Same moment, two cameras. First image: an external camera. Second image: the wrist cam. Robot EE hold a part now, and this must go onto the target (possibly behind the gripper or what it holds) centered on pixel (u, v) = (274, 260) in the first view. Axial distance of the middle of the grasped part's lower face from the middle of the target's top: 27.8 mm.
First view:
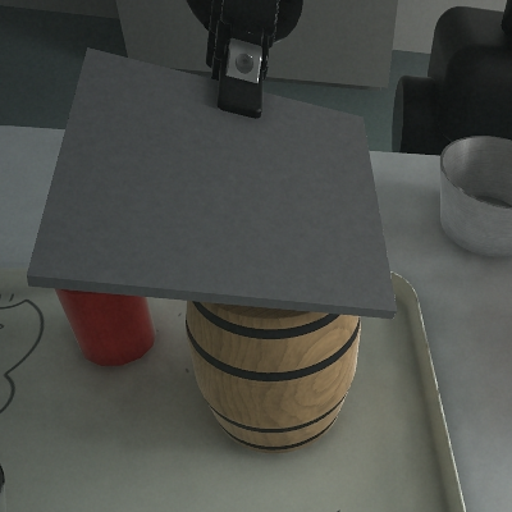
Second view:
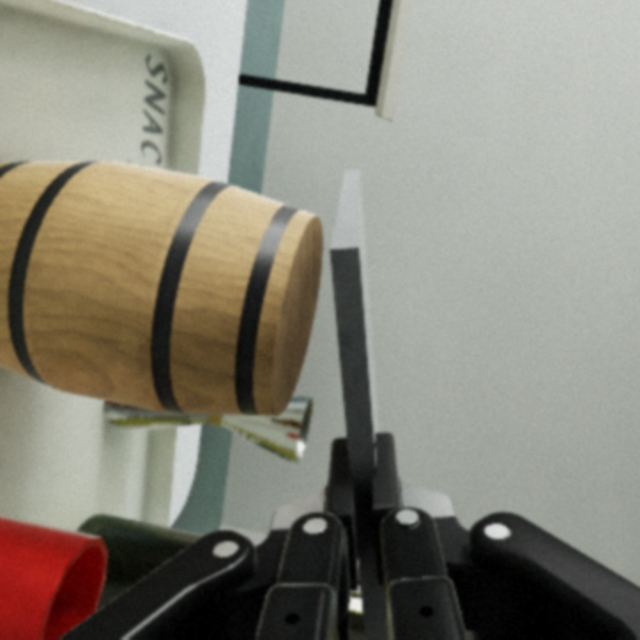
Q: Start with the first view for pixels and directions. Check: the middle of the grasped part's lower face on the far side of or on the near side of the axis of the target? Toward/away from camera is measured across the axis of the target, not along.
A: far side

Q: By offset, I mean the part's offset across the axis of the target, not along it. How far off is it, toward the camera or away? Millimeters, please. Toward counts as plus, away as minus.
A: -23.2 mm

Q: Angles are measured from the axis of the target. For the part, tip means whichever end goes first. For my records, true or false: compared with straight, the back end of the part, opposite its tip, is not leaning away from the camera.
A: True

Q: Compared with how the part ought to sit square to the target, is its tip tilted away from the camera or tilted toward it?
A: Away from the camera
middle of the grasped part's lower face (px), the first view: (235, 185)
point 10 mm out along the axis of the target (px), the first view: (273, 244)
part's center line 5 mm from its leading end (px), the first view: (237, 178)
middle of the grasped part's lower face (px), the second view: (356, 392)
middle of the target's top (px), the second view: (300, 315)
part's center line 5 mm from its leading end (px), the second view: (370, 391)
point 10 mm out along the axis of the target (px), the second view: (325, 320)
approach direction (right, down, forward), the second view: [-0.98, -0.18, 0.07]
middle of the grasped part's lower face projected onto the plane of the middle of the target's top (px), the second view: (280, 377)
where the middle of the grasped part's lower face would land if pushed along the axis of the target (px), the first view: (240, 230)

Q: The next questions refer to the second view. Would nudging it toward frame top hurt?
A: No

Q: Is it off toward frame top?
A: No

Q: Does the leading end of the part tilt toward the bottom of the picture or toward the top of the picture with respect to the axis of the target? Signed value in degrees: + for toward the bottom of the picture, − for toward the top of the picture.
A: +15
